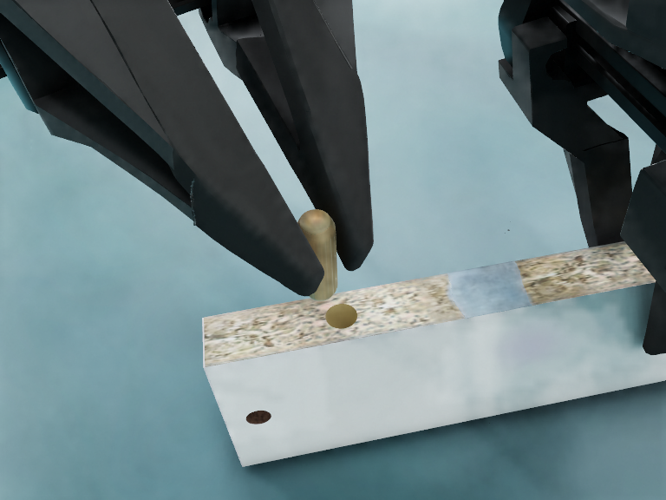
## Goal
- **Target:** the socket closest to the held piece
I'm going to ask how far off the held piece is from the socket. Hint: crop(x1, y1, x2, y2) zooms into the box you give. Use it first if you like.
crop(180, 180, 470, 470)
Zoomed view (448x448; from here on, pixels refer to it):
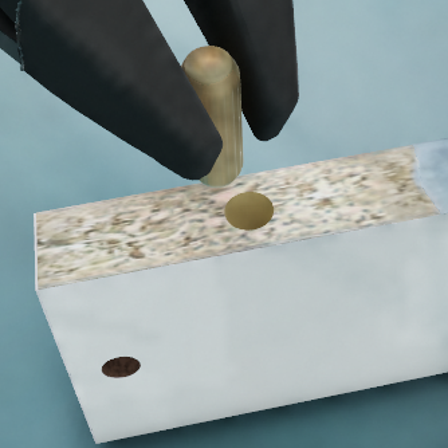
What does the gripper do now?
Tilt the held piece's upper end 10° to the far side, pivoting on its bottom. Move the held piece 4.4 mm right and 5.0 mm to the far side. Then push it straight in.
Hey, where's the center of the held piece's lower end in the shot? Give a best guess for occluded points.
[217, 170]
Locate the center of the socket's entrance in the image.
[249, 210]
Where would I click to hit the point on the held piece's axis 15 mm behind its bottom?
[212, 110]
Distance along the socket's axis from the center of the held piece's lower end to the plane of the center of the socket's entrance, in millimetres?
16.1 mm
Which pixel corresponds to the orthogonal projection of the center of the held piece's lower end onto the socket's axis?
[244, 143]
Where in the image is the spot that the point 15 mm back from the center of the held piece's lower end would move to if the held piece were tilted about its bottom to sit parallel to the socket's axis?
[209, 96]
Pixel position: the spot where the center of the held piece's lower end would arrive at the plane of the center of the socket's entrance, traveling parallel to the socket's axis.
[223, 238]
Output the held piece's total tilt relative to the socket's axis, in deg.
10
